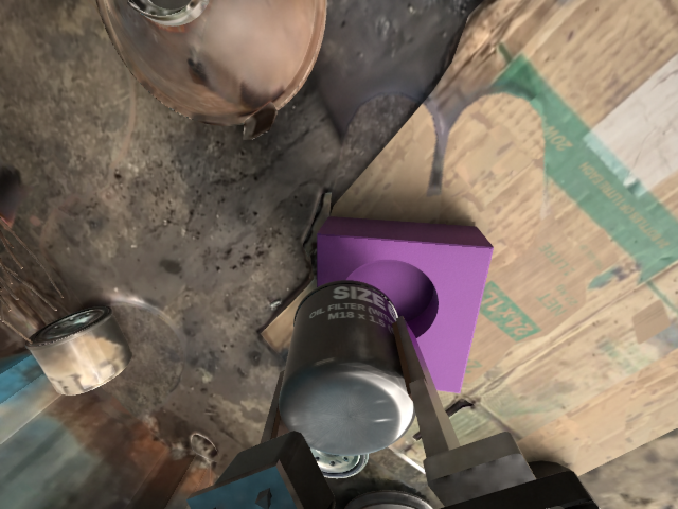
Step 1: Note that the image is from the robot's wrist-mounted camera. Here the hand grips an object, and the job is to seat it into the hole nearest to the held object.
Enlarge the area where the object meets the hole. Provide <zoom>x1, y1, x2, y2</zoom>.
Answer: <zoom>230, 239, 500, 509</zoom>
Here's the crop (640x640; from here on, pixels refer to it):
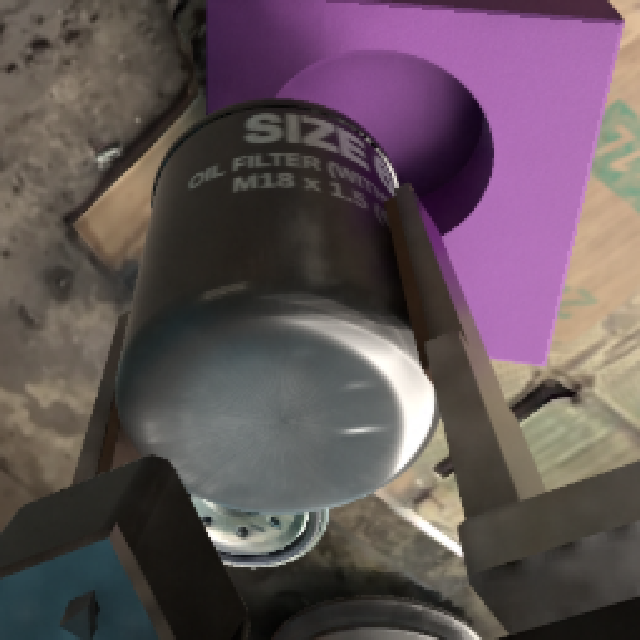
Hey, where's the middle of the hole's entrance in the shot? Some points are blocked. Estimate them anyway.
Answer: (373, 156)
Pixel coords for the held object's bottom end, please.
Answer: (275, 200)
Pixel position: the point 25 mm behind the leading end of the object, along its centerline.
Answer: (276, 264)
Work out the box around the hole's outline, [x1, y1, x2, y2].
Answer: [259, 49, 493, 251]
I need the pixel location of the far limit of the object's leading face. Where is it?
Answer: (266, 292)
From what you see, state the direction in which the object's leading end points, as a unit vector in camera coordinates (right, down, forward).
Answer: [0.01, -0.43, 0.90]
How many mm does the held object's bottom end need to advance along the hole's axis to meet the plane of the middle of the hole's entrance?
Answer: 24.2 mm
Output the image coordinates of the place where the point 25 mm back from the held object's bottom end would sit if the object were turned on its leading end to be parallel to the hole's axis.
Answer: (262, 258)
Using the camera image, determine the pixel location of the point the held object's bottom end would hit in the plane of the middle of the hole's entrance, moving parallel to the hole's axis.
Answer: (285, 155)
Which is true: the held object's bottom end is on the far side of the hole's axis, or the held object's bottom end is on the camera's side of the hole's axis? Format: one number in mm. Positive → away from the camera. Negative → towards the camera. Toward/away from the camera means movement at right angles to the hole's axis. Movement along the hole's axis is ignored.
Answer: 4.1
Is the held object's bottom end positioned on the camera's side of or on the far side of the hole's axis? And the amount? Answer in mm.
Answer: 4.1 mm to the far side
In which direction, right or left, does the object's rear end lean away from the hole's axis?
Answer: Right
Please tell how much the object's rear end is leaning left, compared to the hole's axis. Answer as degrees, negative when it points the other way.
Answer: -9
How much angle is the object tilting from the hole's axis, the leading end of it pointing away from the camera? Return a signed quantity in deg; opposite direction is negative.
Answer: -3
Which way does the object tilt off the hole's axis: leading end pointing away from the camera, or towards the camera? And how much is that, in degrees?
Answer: 3° towards
